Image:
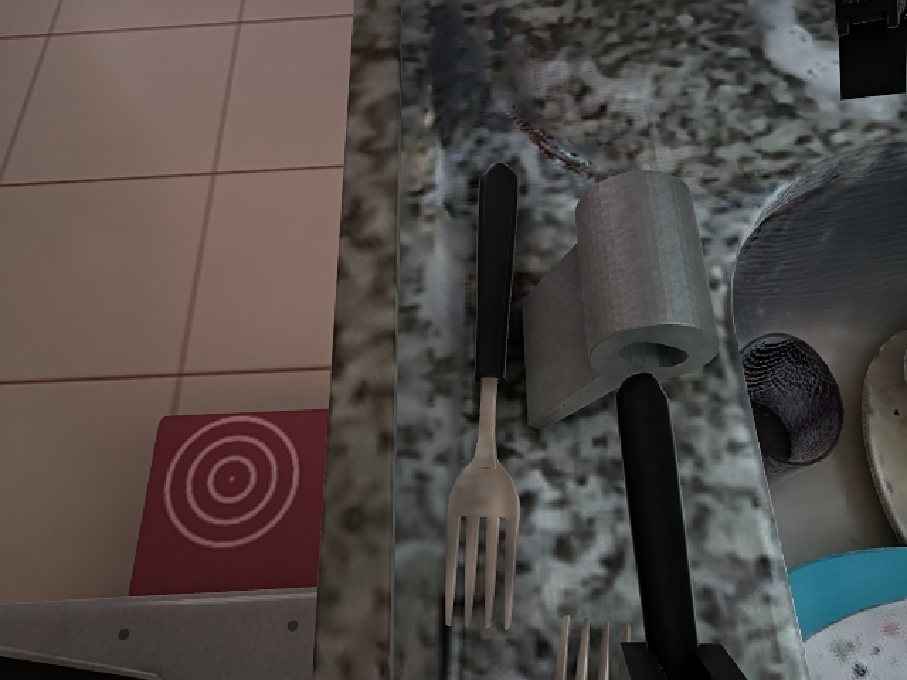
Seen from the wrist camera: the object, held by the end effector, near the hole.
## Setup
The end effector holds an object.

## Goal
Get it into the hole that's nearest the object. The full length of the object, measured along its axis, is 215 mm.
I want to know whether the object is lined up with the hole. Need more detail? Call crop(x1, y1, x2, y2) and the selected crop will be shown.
crop(490, 270, 810, 590)
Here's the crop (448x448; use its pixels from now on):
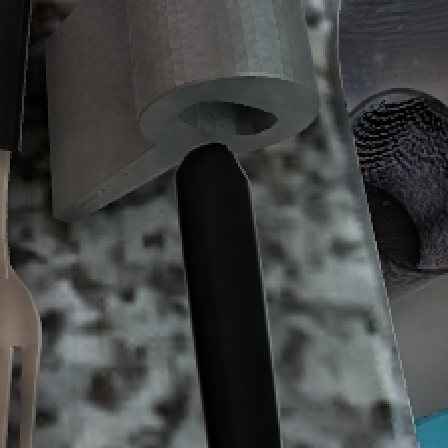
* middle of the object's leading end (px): [208, 151]
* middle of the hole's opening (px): [228, 118]
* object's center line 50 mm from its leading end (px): [240, 404]
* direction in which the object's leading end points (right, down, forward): [0.00, -0.88, 0.47]
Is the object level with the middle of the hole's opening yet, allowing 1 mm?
no
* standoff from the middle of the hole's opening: 7 mm
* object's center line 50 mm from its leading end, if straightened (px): [240, 404]
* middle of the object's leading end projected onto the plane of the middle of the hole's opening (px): [204, 120]
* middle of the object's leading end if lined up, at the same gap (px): [232, 149]
